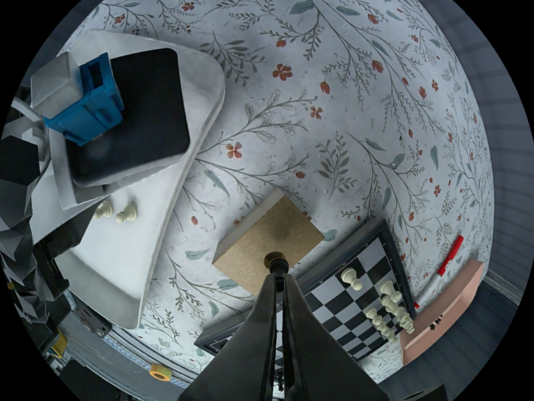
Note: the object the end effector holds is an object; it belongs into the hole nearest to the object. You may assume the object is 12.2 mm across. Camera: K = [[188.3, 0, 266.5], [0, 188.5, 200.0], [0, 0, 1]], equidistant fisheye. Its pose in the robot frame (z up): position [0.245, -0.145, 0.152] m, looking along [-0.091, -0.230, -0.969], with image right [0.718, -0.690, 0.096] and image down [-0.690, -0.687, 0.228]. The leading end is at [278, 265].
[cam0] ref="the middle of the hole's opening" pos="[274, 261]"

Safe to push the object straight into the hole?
No. Tilt the object's back end 7° right and 3° away from the camera, pivoting on its leading end. Move the object 2 mm left and 8 mm away from the camera. Then slide it straight in.
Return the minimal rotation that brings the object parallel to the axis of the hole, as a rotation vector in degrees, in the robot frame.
[6, 5, 0]
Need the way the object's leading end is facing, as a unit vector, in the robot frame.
[0.09, -0.10, -0.99]
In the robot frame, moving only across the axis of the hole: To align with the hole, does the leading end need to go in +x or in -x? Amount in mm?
-x, 5 mm
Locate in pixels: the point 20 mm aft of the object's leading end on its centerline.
[279, 285]
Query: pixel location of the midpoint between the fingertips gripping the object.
[279, 281]
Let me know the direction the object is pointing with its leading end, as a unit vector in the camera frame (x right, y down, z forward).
[0.04, -0.22, 0.98]
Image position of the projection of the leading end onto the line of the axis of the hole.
[278, 275]
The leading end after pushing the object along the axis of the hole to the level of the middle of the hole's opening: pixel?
[275, 251]
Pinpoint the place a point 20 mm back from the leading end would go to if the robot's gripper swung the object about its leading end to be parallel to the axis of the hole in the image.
[284, 285]
